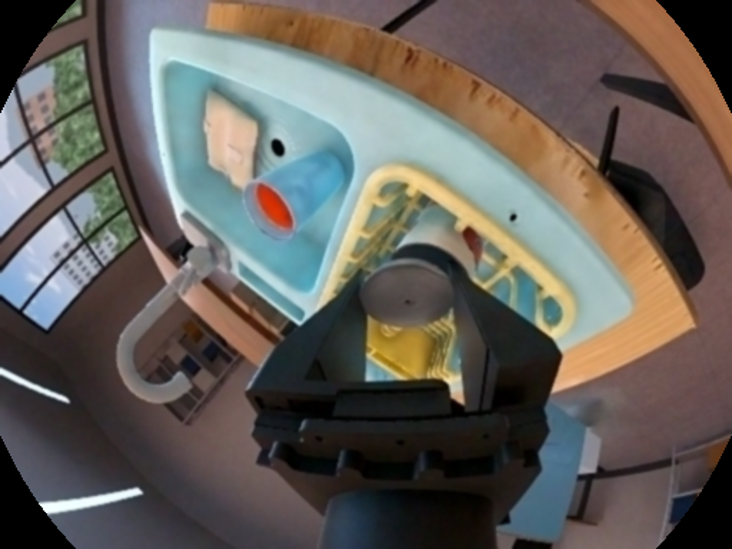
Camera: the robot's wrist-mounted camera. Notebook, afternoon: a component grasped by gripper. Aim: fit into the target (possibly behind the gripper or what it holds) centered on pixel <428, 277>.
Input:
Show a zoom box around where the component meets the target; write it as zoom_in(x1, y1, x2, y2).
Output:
zoom_in(370, 200, 530, 360)
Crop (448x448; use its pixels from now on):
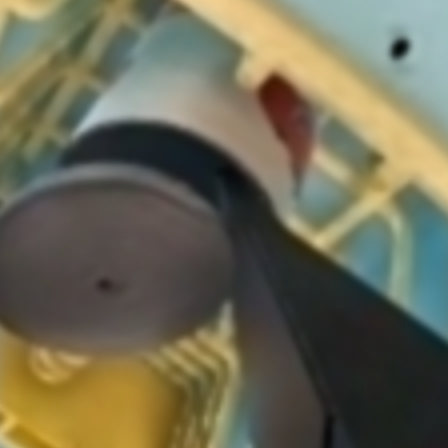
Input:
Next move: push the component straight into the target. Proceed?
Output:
Not yet. Swing the component's tail end 22.6 degrees left and 7.8 degrees away from the camera, pivoting on its leading end. Shift the component 6.6 mm right and 2.5 mm toward the camera. Then guide it straight in.
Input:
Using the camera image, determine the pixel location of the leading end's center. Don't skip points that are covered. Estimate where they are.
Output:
(103, 250)
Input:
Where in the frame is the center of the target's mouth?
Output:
(163, 216)
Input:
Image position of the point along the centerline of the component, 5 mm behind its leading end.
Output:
(104, 272)
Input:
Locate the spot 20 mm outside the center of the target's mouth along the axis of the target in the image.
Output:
(123, 294)
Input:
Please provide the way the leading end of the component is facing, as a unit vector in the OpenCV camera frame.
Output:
[0.09, -0.69, 0.72]
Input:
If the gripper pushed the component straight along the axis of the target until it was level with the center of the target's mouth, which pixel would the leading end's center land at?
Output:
(127, 208)
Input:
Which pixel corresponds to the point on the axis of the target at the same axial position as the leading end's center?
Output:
(141, 260)
